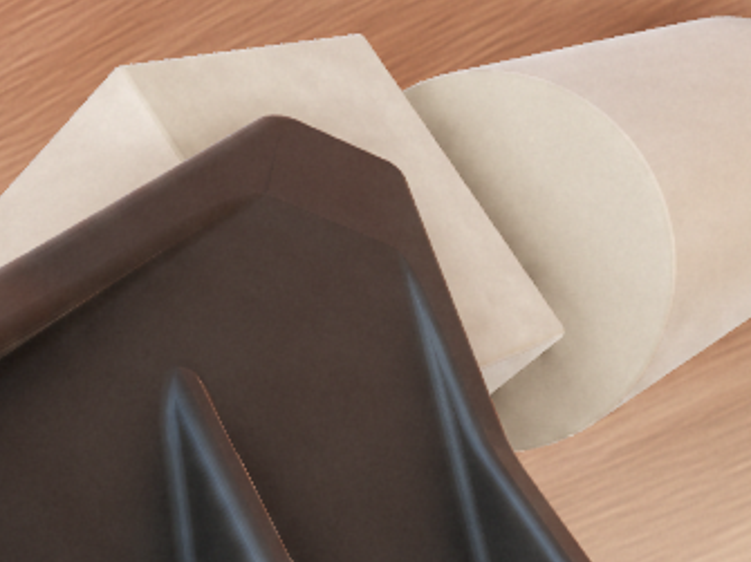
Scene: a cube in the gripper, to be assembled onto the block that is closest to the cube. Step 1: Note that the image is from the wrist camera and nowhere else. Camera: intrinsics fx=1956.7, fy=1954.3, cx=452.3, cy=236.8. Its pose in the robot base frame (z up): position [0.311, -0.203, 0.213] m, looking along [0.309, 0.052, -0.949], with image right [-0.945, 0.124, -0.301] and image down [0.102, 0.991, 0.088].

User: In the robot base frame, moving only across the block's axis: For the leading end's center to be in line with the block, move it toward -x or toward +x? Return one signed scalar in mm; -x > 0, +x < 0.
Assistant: 10.3

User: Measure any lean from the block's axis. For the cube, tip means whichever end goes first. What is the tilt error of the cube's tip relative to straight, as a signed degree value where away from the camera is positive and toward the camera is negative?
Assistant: -16°

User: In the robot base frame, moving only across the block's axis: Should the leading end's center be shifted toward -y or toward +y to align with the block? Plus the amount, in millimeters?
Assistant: -y, 0.3 mm

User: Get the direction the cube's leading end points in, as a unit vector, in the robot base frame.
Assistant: [-0.26, -0.06, -0.96]

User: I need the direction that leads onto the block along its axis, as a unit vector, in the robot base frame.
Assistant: [0.00, 0.00, -1.00]

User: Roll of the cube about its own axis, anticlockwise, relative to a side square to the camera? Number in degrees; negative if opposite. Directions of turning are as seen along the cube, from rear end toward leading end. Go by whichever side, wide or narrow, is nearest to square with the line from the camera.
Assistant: 19

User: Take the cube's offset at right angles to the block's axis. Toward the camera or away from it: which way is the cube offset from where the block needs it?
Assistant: Away

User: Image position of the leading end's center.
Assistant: [345, 285]

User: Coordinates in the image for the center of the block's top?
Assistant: [484, 262]

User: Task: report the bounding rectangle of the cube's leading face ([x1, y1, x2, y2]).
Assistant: [148, 30, 571, 524]

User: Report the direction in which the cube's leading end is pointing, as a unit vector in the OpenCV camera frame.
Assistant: [0.53, -0.17, 0.83]

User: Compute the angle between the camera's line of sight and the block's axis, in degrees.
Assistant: 18°

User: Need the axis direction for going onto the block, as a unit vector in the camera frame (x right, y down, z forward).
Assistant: [0.30, -0.09, 0.95]

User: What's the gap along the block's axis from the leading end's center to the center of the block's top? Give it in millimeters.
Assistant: 5.1 mm

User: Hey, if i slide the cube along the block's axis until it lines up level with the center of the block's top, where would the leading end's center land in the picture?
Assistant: [367, 278]

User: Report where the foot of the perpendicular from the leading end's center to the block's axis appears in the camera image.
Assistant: [466, 269]
